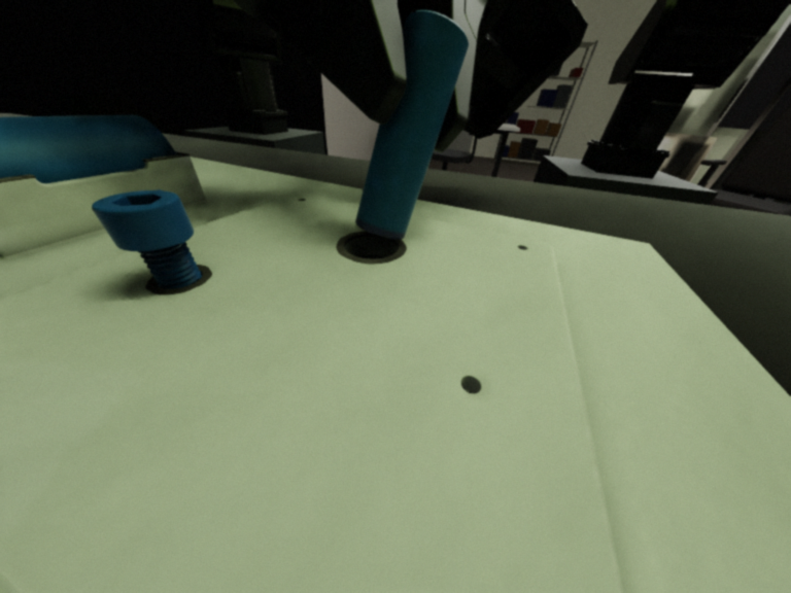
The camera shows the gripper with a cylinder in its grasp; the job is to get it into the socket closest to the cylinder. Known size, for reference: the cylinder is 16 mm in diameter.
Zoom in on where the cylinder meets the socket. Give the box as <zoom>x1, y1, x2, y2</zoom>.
<zoom>220, 0, 580, 360</zoom>
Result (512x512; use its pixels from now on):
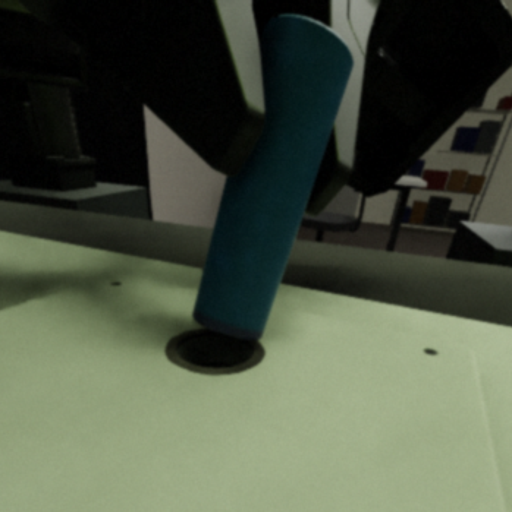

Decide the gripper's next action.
Swing the cylinder's upper end 15° left and 12° towards the camera, pivoting on its lower end. Move the cylinder 2 mm left and 3 mm towards the camera. Then slide it straight in.

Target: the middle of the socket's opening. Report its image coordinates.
(215, 348)

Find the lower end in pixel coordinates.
(227, 328)

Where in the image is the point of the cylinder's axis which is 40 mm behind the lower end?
(290, 111)

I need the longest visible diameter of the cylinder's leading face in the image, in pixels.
73 px

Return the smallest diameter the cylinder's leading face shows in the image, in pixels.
14 px

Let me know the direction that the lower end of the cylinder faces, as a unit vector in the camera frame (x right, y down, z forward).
[-0.31, 0.87, 0.40]

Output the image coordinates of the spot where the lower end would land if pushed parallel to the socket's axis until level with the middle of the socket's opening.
(226, 342)
